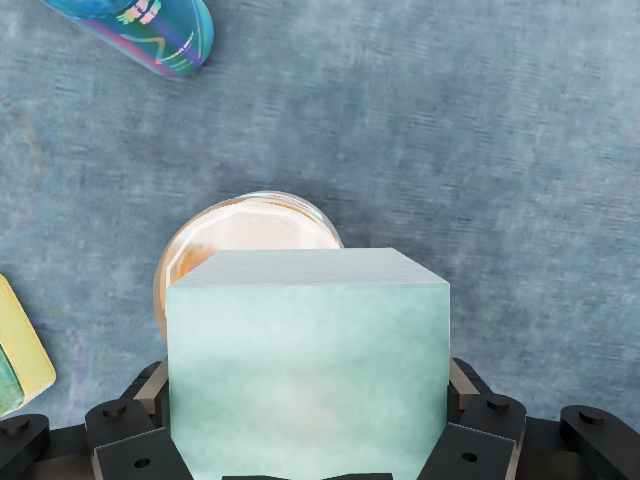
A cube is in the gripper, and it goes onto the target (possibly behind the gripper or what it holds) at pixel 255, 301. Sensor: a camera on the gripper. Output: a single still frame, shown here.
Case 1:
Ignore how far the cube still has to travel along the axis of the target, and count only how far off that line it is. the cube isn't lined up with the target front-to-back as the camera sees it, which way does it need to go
forward, toward the camera
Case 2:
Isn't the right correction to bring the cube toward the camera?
Yes
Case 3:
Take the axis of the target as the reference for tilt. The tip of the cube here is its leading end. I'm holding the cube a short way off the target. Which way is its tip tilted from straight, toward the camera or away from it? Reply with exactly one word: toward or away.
away
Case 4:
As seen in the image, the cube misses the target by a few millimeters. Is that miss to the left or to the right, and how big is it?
To the right, 23.3 mm
